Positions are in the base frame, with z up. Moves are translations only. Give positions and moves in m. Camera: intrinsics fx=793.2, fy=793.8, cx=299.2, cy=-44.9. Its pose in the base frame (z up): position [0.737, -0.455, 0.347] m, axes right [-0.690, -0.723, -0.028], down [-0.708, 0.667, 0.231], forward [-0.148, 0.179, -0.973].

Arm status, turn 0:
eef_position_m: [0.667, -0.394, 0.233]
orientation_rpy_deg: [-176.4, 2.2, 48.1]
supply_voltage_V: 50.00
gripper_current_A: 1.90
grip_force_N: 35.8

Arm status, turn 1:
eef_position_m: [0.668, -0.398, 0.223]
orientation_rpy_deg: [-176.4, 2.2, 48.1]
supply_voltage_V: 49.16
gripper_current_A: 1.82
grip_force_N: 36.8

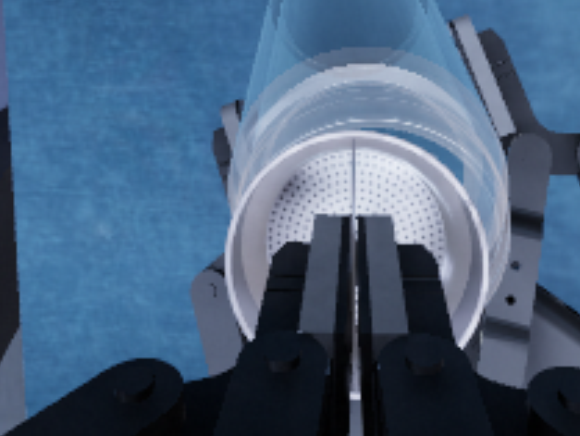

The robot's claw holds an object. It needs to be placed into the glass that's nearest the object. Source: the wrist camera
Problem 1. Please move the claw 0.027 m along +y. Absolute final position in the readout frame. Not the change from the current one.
[0.668, -0.371, 0.223]

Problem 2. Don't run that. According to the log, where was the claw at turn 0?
[0.667, -0.394, 0.233]

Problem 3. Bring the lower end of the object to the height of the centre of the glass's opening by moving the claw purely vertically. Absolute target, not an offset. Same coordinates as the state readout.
[0.668, -0.398, 0.214]
